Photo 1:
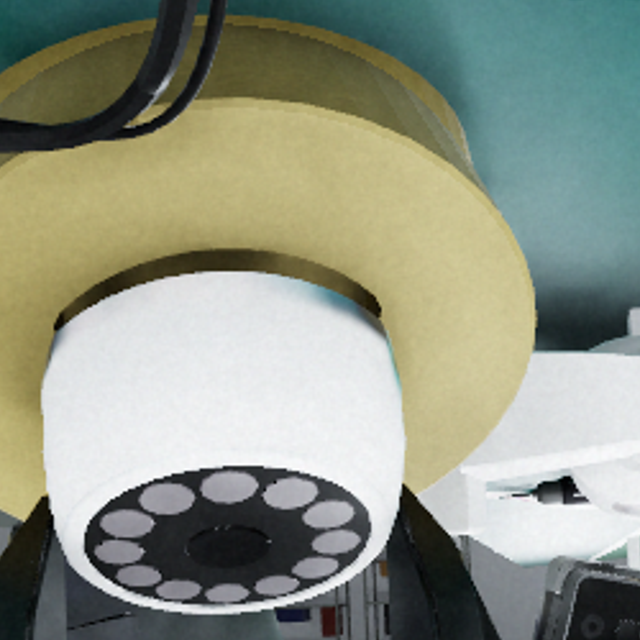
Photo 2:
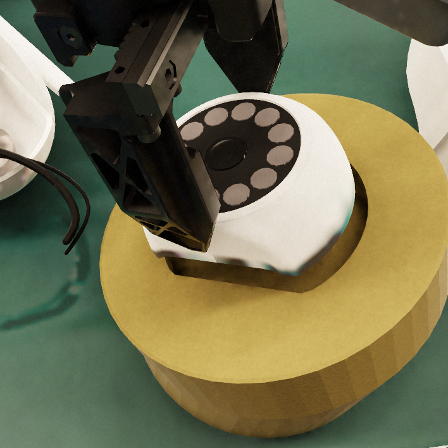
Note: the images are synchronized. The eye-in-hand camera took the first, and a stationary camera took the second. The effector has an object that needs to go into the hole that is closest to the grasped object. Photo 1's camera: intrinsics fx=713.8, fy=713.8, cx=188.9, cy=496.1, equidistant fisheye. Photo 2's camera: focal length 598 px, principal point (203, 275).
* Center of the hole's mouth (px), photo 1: (220, 402)
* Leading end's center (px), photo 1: (219, 423)
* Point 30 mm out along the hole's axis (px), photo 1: (230, 521)
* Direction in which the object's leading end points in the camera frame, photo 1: [-0.03, -0.84, 0.54]
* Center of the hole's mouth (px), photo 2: (260, 216)
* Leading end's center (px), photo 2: (247, 204)
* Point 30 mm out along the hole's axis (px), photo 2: (239, 165)
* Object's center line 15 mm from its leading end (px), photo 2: (236, 179)
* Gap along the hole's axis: 8.3 mm
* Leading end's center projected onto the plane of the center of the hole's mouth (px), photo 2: (252, 217)
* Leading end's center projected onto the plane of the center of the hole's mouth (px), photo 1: (216, 393)
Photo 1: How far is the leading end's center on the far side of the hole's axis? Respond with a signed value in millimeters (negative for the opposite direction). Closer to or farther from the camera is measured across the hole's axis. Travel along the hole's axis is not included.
-3.0
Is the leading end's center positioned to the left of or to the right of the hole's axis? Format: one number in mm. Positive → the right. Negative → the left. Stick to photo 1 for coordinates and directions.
-0.5
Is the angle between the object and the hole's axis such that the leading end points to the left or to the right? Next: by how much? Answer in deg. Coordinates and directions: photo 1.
0.8° right
